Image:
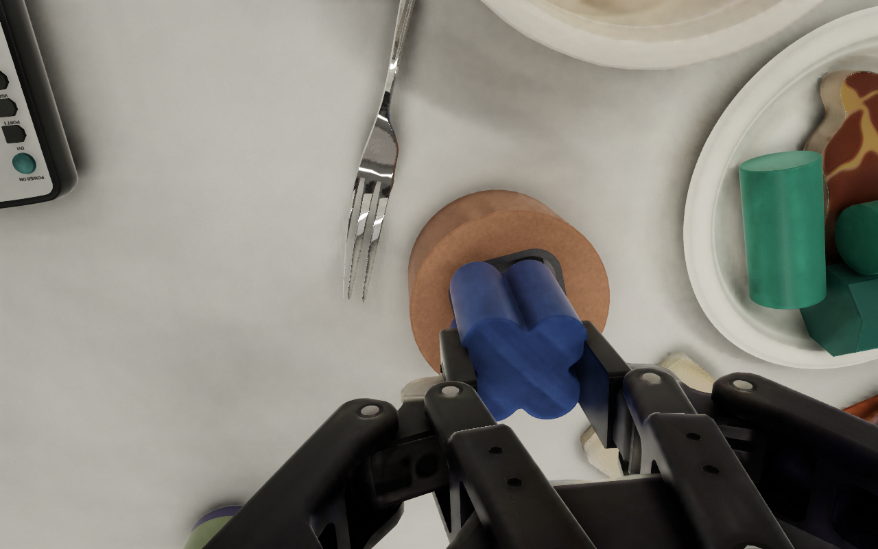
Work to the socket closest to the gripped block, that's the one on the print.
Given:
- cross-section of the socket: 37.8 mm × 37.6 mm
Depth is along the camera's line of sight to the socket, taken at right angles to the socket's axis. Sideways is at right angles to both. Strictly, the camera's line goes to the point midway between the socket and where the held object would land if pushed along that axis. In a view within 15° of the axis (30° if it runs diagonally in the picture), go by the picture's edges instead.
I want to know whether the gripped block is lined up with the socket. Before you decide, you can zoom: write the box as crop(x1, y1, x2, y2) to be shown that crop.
crop(380, 170, 620, 410)
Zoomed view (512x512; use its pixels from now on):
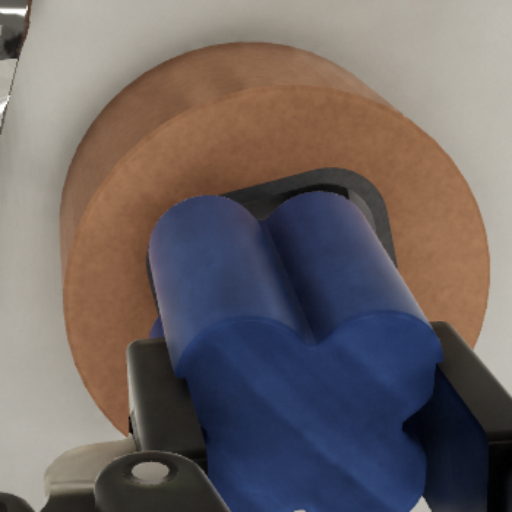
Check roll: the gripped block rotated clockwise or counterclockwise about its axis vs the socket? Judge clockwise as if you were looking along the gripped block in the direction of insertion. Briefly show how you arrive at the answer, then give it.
Across its leading end, its midline runs from (147, 296) to (363, 288)
Matched to the socket, that would run from (150, 318) to (362, 265)
So it's rolled about 14° clockwise
=> clockwise
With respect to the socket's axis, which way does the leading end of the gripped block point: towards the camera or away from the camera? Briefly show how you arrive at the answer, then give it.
Leading end at (256, 292)
30 mm back along its center line: (293, 393)
If it were straight, that would be at (293, 373)
The difference has a component of 19.3 px away from the camera
At about 6.31 px/mm, that's 19.3 / 6.31 = 3.1 mm
Its rear end leans asin(3.1 / 30) = 6° that way, so its leading end points towards the camera
=> towards
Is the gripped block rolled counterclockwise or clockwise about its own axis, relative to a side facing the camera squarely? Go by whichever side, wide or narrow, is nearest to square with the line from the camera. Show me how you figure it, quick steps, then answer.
Across its leading end, its midline runs from (147, 296) to (363, 288)
Square to the camera, that would run from (153, 328) to (360, 254)
So it's rolled about 20° clockwise
=> clockwise
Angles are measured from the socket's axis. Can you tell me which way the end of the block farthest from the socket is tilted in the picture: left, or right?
Left
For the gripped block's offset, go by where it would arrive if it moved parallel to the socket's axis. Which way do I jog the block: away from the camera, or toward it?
away
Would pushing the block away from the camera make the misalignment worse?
No
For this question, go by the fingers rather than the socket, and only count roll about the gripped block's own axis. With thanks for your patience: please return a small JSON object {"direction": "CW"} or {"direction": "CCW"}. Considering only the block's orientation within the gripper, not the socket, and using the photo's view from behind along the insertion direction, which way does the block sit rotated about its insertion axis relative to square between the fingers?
{"direction": "CW"}
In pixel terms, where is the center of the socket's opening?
(279, 298)
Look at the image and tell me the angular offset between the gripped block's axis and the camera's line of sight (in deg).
31°
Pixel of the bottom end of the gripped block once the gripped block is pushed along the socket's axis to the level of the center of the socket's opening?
(245, 269)
